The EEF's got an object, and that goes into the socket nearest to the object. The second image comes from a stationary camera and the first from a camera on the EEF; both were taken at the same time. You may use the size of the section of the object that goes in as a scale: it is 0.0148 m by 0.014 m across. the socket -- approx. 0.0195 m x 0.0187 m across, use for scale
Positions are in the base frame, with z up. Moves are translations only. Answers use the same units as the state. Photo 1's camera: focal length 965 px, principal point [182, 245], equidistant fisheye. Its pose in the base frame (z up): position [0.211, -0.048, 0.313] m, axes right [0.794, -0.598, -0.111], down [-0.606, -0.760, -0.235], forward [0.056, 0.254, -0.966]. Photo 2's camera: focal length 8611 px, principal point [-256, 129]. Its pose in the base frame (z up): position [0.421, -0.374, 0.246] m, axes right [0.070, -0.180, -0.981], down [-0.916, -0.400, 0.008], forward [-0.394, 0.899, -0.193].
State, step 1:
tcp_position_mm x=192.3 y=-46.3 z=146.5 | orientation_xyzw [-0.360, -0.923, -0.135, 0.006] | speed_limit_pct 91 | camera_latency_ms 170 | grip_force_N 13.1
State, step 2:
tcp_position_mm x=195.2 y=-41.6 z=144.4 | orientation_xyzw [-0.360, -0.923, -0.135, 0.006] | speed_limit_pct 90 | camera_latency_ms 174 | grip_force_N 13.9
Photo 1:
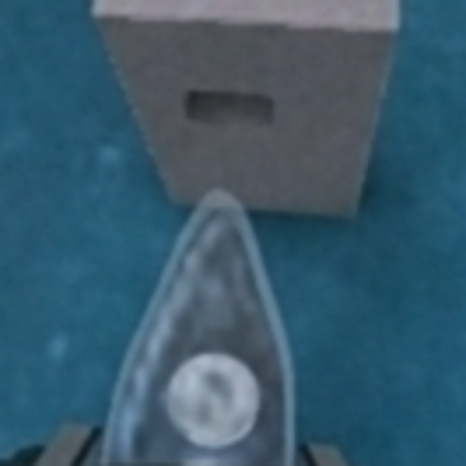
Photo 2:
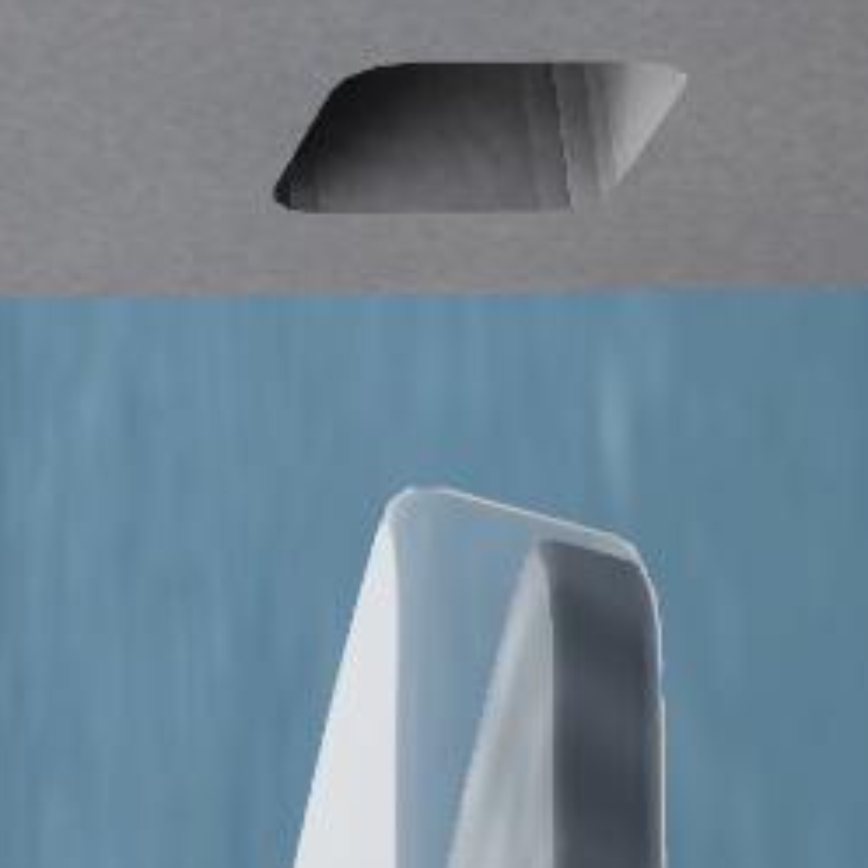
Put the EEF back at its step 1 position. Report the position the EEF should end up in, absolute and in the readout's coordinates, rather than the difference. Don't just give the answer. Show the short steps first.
Now at x=195.2 y=-41.6 z=144.4
Move by x=-2.9 y=-4.7 z=2.1
x: 195.2 - 2.9 = 192.3
y: -41.6 - 4.7 = -46.3
z: 144.4 + 2.1 = 146.5
=> x=192.3 y=-46.3 z=146.5
